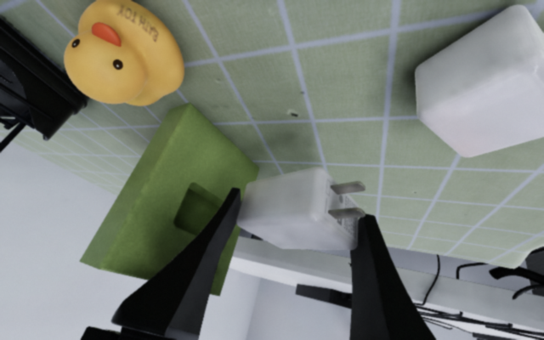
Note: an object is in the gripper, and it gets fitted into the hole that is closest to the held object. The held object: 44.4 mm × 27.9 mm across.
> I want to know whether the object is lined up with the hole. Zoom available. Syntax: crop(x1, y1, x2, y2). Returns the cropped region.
crop(70, 60, 350, 340)
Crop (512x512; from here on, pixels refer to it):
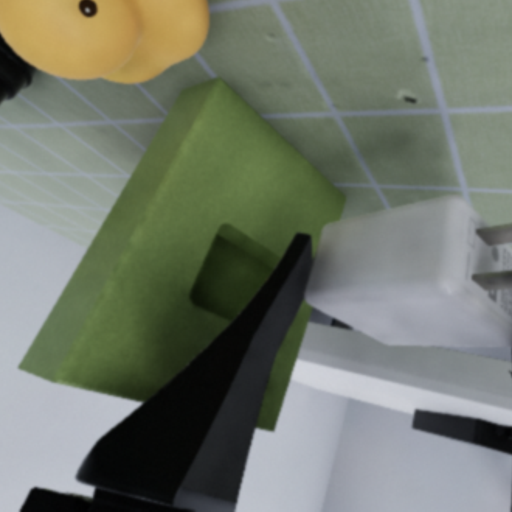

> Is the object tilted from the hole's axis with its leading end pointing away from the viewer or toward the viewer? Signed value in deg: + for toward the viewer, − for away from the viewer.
-6.8

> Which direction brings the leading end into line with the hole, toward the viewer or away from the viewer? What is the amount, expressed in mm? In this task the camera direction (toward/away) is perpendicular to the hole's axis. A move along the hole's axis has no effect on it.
13.2 mm toward

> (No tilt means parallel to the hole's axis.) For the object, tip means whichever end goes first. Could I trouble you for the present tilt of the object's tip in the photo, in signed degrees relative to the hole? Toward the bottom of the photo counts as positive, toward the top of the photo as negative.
+6.1°

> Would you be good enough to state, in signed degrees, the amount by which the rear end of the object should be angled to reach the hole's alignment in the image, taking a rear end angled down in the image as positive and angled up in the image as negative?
+6.1°

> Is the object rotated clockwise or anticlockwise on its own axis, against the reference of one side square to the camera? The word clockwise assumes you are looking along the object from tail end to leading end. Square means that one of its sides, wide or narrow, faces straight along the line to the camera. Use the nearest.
clockwise

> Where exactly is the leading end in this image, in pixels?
(353, 286)

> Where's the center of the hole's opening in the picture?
(253, 284)

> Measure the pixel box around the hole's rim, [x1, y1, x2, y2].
[185, 219, 304, 343]

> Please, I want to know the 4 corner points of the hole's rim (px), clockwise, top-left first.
(222, 219), (304, 272), (280, 343), (185, 301)

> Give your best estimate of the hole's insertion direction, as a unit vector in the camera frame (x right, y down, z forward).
[-0.82, 0.07, 0.56]

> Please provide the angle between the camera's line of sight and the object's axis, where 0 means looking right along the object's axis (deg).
47.2

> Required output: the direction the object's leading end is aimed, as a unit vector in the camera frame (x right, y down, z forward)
[-0.75, 0.19, 0.63]

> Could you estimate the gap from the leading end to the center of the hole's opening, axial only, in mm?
36.1

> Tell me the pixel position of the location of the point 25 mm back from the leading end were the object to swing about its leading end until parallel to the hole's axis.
(418, 290)

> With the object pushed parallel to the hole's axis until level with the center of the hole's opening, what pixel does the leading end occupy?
(279, 282)
